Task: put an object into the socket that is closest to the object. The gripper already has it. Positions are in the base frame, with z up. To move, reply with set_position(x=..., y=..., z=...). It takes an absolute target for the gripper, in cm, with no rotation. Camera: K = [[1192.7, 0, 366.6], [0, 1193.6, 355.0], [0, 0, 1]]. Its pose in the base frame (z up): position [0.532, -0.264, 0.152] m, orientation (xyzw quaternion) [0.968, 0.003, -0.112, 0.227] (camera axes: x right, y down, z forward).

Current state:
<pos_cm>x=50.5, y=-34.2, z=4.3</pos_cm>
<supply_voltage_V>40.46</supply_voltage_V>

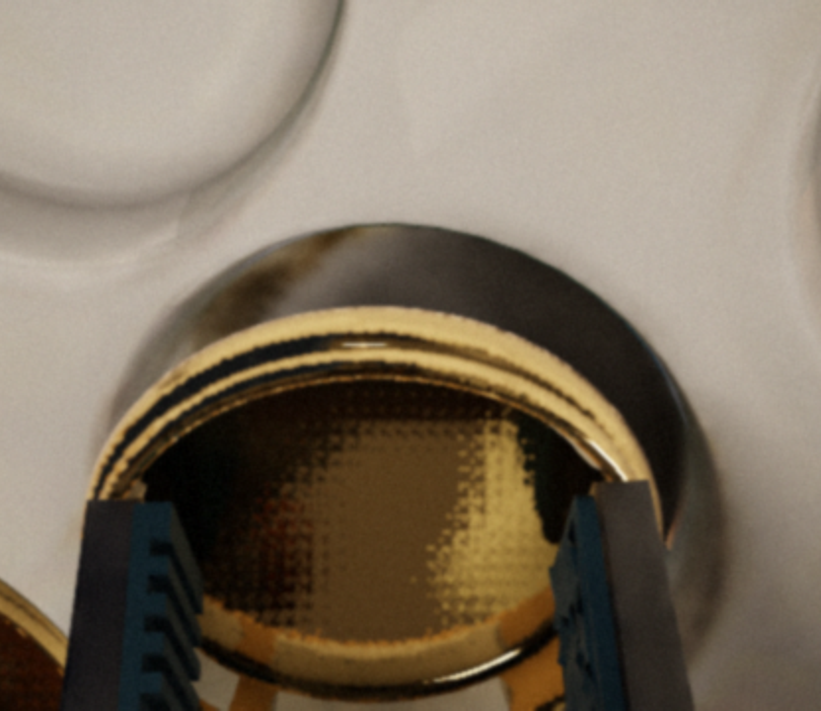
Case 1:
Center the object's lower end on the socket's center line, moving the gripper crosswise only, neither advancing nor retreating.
set_position(x=50.6, y=-35.0, z=4.3)
